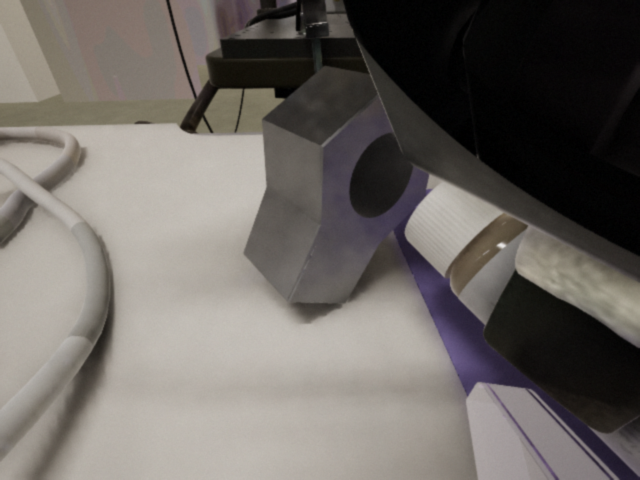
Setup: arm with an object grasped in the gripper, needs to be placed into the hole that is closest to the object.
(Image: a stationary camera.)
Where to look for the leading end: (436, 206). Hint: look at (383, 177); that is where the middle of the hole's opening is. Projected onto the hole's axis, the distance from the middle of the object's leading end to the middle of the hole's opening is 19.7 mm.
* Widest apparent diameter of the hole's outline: 91 px
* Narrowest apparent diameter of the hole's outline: 55 px
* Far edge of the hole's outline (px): (405, 188)
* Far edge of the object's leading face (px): (450, 210)
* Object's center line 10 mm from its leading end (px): (469, 234)
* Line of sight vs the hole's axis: 52°
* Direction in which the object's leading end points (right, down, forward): [-0.57, -0.67, 0.48]
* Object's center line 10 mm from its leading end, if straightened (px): (473, 224)
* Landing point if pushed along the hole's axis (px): (378, 178)
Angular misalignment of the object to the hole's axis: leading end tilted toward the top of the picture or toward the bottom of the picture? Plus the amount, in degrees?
14° up
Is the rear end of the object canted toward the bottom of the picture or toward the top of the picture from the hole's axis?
Down
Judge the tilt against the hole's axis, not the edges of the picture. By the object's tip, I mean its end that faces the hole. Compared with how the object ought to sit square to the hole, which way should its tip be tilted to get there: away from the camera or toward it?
Away from the camera
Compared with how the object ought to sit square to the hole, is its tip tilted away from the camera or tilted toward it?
Toward it
